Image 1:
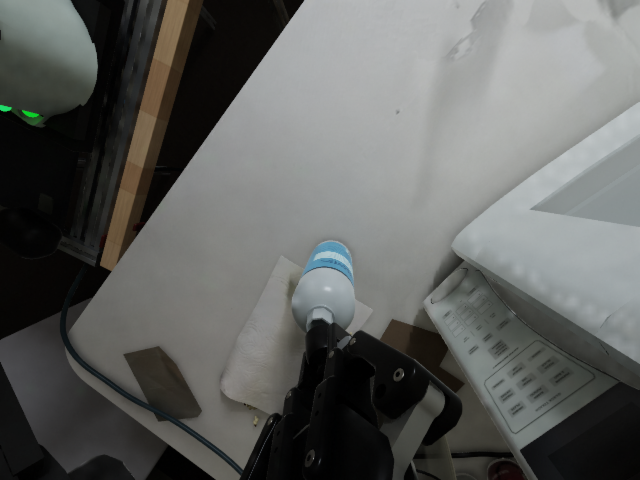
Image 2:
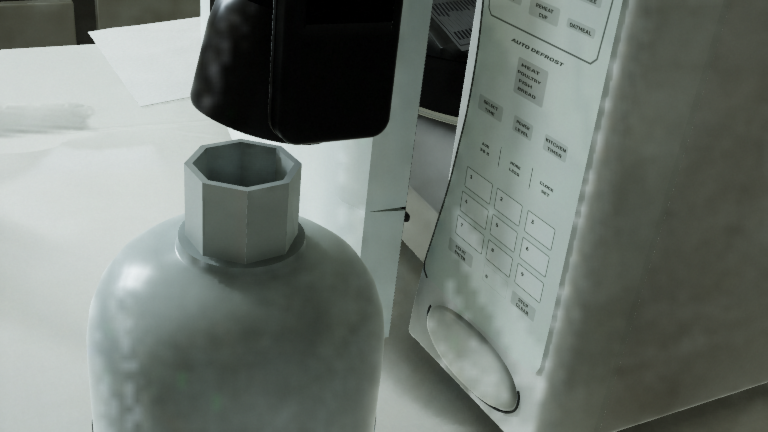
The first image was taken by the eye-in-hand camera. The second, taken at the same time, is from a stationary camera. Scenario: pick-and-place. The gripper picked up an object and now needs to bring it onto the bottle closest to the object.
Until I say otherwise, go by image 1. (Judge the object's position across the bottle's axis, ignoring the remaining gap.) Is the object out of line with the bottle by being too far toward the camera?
No
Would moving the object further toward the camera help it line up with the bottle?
Yes
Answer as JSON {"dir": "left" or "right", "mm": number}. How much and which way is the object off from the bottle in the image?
{"dir": "right", "mm": 3}
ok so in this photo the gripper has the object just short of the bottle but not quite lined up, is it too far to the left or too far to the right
too far to the right
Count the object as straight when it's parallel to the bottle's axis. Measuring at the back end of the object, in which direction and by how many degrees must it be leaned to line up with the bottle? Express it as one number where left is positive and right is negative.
+14°
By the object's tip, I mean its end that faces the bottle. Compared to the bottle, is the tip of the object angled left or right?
Left.
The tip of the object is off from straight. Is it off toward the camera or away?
toward
